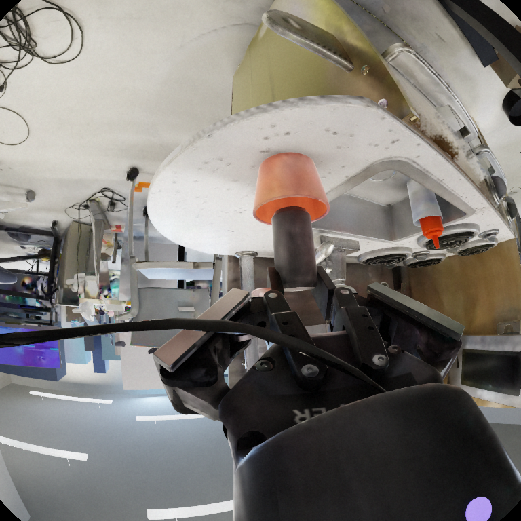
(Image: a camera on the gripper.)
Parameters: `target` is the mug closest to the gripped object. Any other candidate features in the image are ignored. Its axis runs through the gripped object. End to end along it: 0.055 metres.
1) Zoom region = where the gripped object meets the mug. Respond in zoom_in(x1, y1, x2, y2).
zoom_in(210, 150, 370, 310)
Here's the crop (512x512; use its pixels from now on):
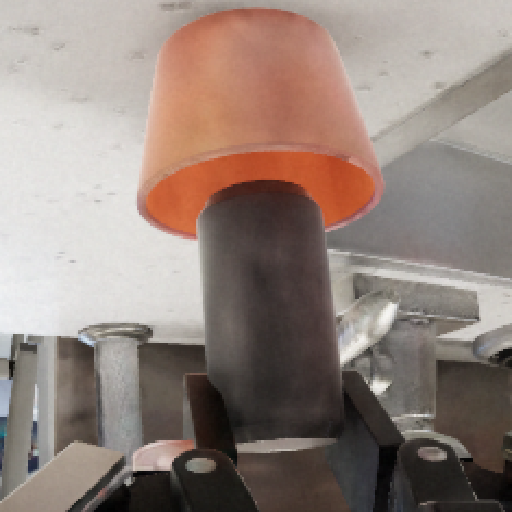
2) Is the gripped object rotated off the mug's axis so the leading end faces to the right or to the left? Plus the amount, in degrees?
1 degree left
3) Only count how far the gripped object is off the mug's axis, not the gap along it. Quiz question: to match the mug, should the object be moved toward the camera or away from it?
Away from it
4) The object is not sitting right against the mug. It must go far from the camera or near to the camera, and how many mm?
Far from the camera, by 3.9 mm.
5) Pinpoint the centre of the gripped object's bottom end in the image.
(257, 202)
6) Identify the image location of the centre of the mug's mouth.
(261, 203)
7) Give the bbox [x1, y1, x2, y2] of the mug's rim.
[146, 152, 374, 242]
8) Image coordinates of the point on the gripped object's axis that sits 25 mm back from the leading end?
(268, 308)
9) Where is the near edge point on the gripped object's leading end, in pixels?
(255, 178)
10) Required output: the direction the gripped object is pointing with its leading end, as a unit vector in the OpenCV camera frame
[-0.05, -0.97, 0.24]
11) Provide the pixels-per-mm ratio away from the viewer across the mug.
1.7
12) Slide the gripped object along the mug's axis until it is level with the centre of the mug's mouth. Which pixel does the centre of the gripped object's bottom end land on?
(257, 196)
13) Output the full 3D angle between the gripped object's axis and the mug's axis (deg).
2
